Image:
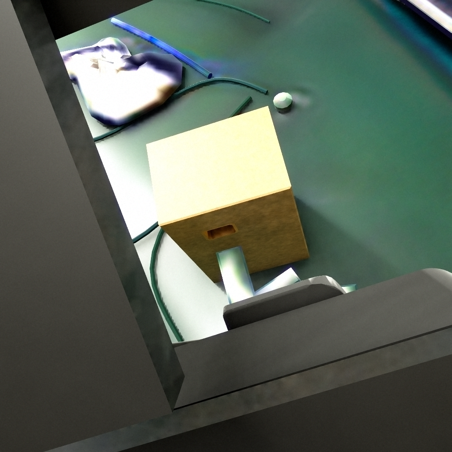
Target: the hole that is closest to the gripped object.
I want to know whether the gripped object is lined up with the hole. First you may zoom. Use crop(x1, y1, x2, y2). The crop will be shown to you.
crop(160, 200, 270, 310)
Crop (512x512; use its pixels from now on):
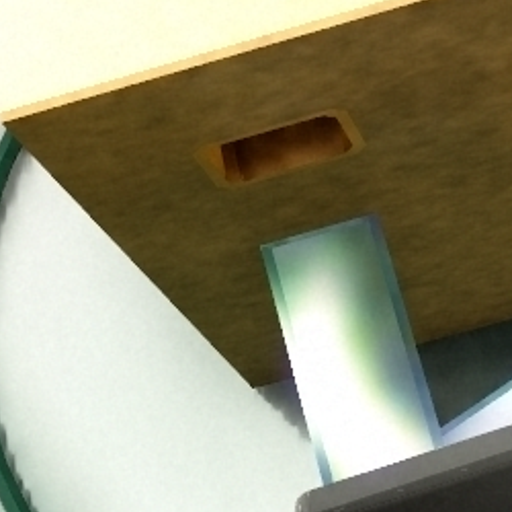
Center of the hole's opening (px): [280, 150]
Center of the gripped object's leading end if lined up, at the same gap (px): [299, 242]
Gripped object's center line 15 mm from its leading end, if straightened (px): [363, 428]

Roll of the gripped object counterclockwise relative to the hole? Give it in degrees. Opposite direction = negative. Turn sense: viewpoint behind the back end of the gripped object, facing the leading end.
-7

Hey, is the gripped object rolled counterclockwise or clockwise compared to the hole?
Clockwise
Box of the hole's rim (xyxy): [203, 112, 355, 185]
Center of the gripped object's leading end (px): [322, 239]

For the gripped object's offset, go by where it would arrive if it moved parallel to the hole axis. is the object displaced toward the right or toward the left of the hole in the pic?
toward the right

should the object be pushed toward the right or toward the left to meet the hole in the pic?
toward the left
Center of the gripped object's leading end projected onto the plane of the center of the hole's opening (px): [303, 148]
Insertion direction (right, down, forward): [-0.19, -0.89, 0.42]
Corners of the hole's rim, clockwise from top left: [203, 149], [333, 112], [355, 150], [230, 185]
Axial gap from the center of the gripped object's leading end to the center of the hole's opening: 7.7 mm
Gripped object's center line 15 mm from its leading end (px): [362, 427]
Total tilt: 1°
